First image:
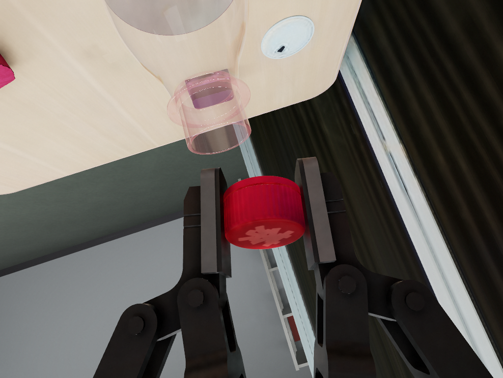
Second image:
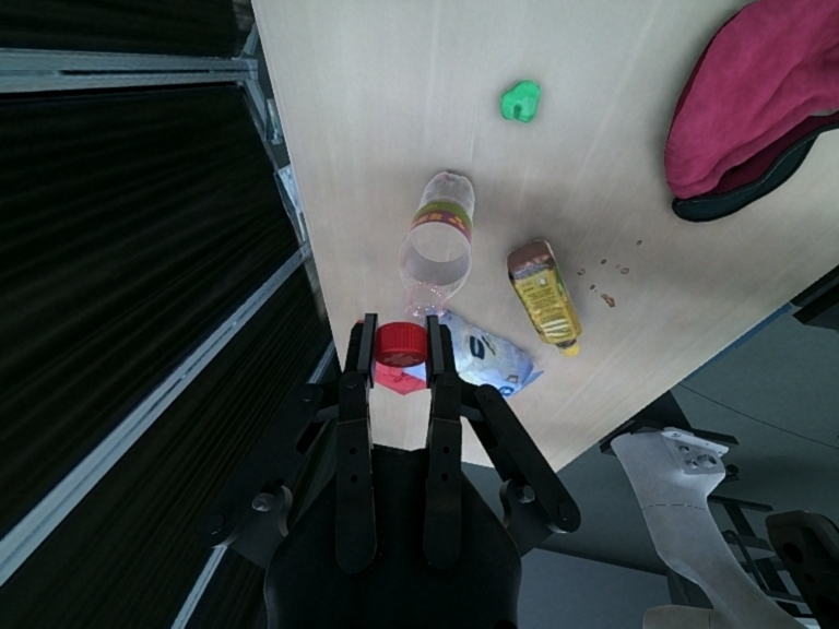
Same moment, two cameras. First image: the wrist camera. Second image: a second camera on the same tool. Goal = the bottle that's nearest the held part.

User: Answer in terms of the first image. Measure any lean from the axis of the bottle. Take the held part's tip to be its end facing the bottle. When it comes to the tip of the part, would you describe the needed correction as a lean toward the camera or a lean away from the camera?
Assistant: Toward
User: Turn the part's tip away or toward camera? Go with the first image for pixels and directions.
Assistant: toward
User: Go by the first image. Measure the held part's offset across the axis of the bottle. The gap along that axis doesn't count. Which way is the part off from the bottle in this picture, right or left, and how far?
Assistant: Right, 8.8 mm
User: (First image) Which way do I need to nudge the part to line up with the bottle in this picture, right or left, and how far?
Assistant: Left, 8.8 mm
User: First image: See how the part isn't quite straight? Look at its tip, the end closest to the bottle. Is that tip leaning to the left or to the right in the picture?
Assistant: Right
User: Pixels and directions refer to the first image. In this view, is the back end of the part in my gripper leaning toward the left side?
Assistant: Yes
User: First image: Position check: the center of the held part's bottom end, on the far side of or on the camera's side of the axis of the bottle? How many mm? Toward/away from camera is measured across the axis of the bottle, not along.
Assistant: Far side, 7.1 mm
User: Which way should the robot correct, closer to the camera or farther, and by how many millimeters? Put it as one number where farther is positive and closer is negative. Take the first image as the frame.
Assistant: -7.1 mm
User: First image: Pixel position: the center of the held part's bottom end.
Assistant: (261, 196)
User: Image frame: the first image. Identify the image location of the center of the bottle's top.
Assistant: (220, 139)
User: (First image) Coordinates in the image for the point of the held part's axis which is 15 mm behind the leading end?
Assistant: (265, 233)
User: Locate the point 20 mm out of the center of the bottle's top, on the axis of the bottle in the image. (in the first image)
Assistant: (234, 189)
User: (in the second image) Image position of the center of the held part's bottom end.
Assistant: (401, 333)
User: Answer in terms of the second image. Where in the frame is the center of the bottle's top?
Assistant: (422, 316)
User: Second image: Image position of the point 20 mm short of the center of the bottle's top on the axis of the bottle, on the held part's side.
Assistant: (416, 339)
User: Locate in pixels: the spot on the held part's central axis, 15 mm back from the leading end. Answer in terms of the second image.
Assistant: (401, 358)
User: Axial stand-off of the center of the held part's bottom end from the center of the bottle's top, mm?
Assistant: 24.0 mm
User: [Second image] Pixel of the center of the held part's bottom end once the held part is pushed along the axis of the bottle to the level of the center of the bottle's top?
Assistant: (409, 306)
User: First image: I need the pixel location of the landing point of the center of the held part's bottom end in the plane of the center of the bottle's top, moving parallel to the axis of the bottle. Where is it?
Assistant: (243, 140)
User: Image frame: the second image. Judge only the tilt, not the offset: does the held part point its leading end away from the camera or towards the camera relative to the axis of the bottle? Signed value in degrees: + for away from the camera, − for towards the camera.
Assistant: -15.1
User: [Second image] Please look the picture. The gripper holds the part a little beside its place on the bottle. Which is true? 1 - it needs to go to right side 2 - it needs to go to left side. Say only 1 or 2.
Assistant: 1
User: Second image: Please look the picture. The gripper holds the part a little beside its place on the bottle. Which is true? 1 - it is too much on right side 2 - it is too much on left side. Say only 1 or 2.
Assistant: 2
